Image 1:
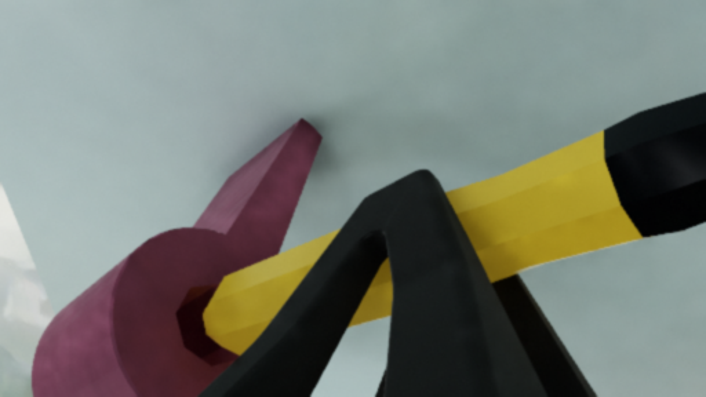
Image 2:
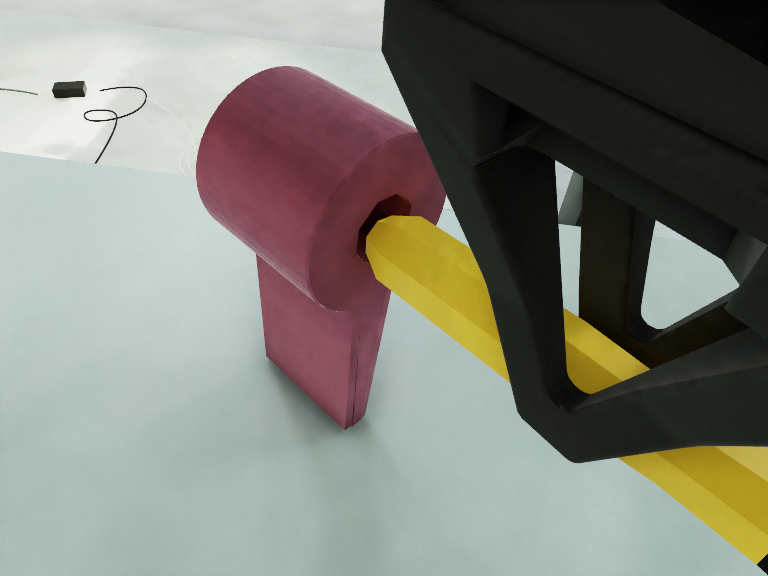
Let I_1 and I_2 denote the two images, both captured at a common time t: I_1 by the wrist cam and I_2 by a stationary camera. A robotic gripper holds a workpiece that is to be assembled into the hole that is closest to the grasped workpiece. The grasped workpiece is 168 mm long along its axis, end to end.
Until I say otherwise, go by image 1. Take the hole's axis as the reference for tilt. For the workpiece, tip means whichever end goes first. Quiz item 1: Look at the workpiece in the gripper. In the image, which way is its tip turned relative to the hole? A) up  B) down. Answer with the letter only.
A
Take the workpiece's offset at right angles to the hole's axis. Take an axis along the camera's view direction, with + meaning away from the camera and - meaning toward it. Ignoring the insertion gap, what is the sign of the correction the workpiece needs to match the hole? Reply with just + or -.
-
